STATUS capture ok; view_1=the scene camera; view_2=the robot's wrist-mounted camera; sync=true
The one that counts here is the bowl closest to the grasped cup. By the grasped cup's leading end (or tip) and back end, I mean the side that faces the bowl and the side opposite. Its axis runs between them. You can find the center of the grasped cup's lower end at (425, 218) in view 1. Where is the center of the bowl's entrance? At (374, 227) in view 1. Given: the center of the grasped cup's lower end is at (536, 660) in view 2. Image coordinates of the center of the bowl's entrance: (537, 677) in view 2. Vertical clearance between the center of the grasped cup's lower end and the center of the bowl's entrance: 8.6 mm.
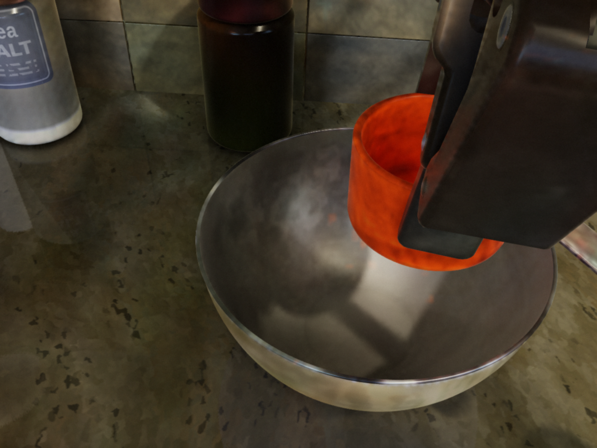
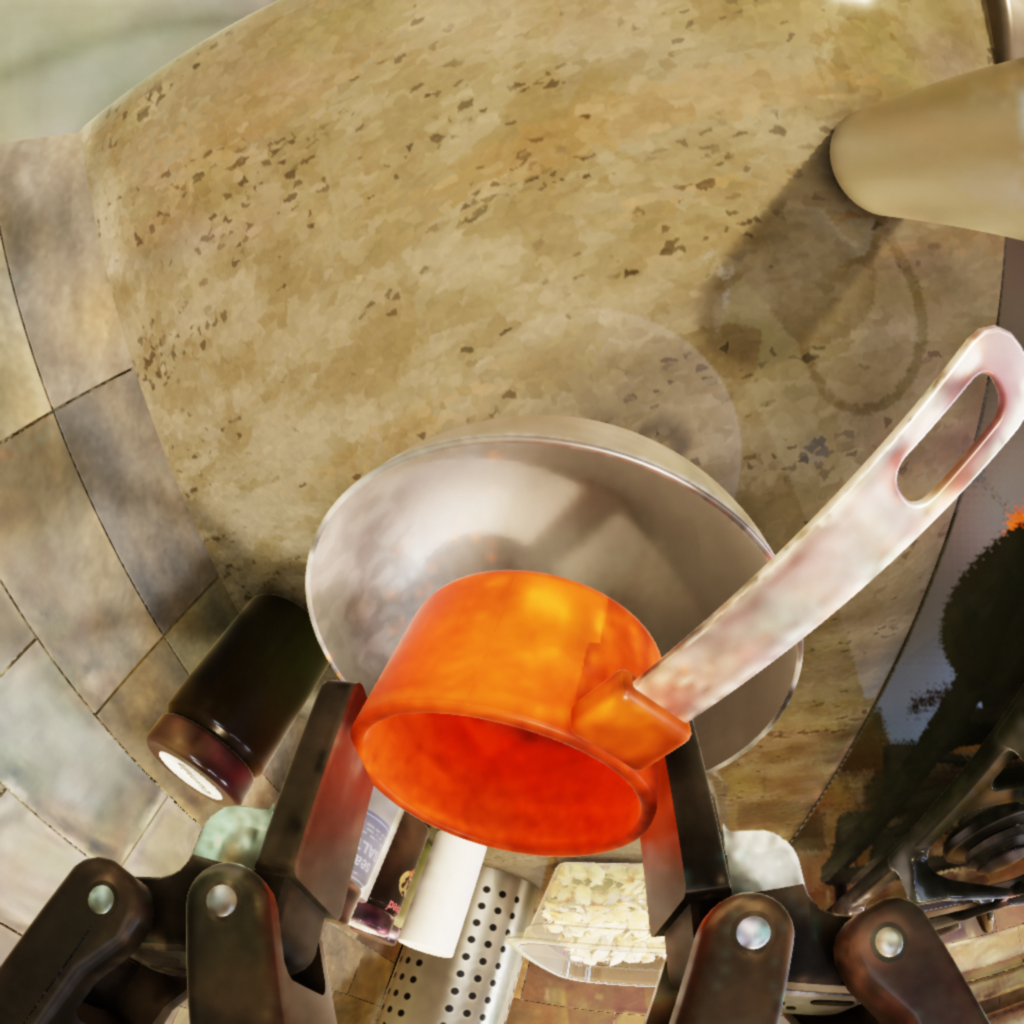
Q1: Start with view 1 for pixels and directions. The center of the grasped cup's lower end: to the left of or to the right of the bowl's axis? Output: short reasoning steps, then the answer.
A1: Leading end at (425, 218), bowl at (374, 227)
Gap along the axis ≈ 8.6 mm
Pushed straight in, it lands at (420, 237)
Its miss has a component of 47.4 px right
Scale that way ≈ 2.96 px/mm
Offset = 47.4 / 2.96 = 16.0 mm
Final answer: Right
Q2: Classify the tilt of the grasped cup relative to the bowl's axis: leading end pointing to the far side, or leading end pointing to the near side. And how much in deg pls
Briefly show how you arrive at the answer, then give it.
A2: Leading end at (425, 218)
10 mm back along its center line: (430, 195)
If it were straight, that would be at (430, 195)
The difference has a component of 0.2 px to the far side
At about 1.99 px/mm, that's 0.2 / 1.99 = 0.1 mm
Its back end leans asin(0.1 / 10) = 1° that way, so its leading end points to the near side
Final answer: Near side, 1°
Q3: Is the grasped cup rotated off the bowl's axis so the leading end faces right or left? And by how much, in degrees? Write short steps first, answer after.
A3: Leading end at (425, 218)
10 mm back along its center line: (430, 195)
If it were straight, that would be at (430, 195)
The difference has a component of 0.3 px left
At about 3.2 px/mm, that's 0.3 / 3.2 = 0.1 mm
Its back end leans asin(0.1 / 10) = 1° that way, so its leading end points right
Final answer: Right, 1°
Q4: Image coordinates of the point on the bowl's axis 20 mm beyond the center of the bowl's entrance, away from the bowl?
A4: (381, 183)
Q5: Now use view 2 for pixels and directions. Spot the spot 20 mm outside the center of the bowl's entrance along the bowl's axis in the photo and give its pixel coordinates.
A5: (518, 746)
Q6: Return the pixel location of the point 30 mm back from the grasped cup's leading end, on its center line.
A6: (498, 789)
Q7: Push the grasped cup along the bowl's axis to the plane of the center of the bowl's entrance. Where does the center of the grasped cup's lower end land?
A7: (544, 631)
